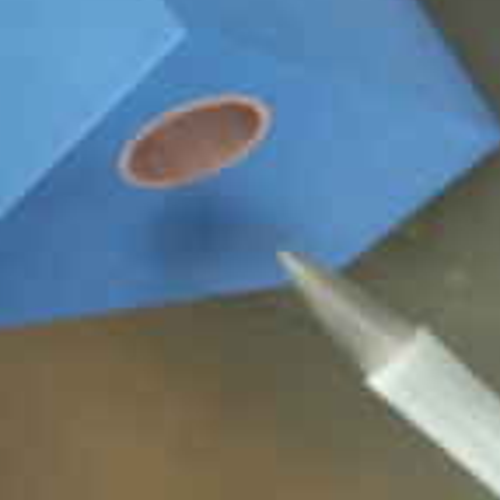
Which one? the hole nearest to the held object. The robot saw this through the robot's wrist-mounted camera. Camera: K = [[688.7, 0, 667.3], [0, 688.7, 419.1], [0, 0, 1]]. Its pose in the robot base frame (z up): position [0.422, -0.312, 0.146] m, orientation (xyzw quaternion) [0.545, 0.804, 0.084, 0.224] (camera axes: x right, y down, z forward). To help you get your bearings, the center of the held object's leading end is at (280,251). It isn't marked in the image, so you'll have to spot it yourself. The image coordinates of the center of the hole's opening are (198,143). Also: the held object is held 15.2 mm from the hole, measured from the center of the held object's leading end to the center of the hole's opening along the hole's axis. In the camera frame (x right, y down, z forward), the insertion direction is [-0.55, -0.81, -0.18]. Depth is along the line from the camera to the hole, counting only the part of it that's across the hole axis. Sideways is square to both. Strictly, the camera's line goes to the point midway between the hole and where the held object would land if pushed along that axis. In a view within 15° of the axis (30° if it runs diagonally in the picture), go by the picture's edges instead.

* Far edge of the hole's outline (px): (216,167)
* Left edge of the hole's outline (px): (133,175)
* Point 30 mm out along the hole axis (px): (361,358)
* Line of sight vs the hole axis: 65.9°
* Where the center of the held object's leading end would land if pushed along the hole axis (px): (192,136)
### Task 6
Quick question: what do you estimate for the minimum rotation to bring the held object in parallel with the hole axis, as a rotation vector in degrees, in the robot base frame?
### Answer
[15, -11, 0]
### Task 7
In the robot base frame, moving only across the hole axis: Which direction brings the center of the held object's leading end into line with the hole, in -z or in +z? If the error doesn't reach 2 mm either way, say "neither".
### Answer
neither
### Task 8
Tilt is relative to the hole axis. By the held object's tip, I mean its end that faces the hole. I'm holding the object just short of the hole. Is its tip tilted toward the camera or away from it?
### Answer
Toward the camera.
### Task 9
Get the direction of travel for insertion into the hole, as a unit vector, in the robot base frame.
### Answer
[-0.60, -0.80, 0.00]
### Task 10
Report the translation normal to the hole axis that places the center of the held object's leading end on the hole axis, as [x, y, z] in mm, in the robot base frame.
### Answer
[1.1, -0.8, -1.5]
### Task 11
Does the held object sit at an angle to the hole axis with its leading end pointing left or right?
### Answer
Left
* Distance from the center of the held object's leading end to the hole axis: 2.0 mm
